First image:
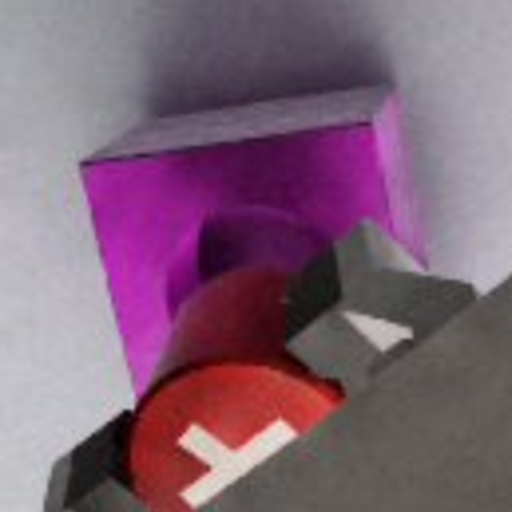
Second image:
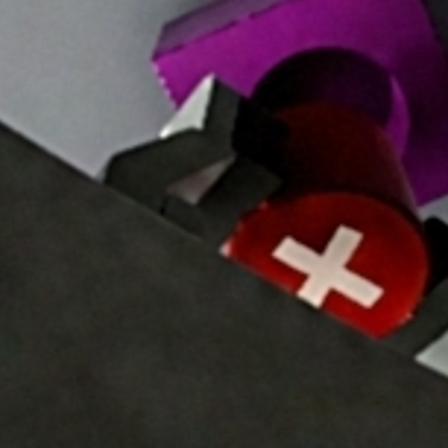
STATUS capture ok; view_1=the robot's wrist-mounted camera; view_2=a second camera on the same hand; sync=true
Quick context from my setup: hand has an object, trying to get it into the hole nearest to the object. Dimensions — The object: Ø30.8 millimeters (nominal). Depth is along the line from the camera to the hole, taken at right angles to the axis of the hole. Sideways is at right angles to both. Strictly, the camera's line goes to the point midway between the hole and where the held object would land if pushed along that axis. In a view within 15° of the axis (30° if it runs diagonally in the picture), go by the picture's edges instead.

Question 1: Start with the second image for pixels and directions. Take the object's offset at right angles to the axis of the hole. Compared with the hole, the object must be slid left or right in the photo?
Right
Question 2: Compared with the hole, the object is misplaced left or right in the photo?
Left
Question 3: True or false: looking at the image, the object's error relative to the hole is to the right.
False
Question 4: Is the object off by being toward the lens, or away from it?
Away from the lens, 4.5 mm.
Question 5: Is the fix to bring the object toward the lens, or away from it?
Toward the lens, 4.5 mm.
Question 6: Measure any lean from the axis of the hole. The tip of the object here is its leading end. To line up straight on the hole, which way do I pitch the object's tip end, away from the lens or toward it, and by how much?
Away from the lens, 7°
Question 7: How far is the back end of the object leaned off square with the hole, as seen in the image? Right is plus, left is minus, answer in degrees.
-2°
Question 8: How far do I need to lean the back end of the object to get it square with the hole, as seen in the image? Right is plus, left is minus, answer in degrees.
2°
